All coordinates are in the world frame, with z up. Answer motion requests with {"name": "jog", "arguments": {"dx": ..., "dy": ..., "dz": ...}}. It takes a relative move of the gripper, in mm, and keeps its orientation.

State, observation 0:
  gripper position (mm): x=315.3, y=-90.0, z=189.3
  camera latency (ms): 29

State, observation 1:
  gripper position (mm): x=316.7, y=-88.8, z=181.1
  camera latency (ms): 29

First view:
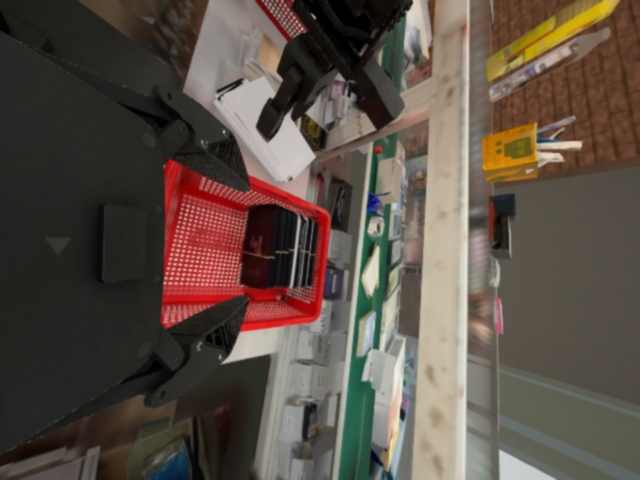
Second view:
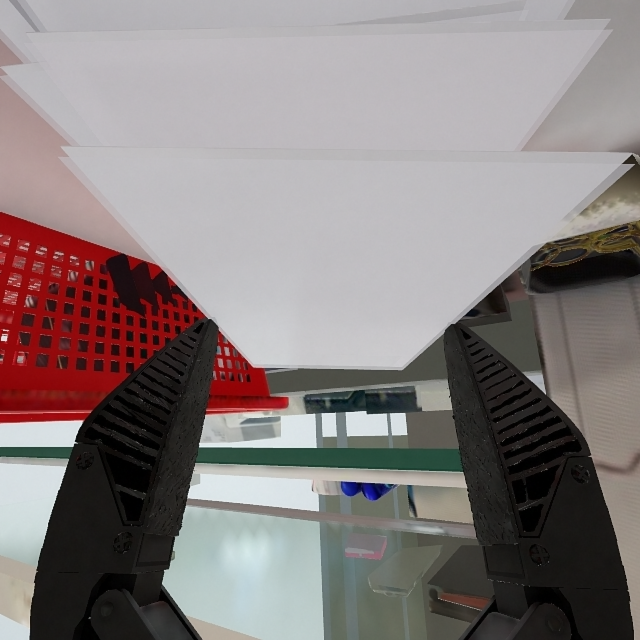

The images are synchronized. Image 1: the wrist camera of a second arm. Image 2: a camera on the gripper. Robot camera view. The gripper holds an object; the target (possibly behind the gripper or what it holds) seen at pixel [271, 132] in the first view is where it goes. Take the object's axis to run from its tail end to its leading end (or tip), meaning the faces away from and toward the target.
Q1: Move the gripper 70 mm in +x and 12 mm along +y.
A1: {"name": "jog", "arguments": {"dx": 70.0, "dy": 12.0, "dz": 0.0}}
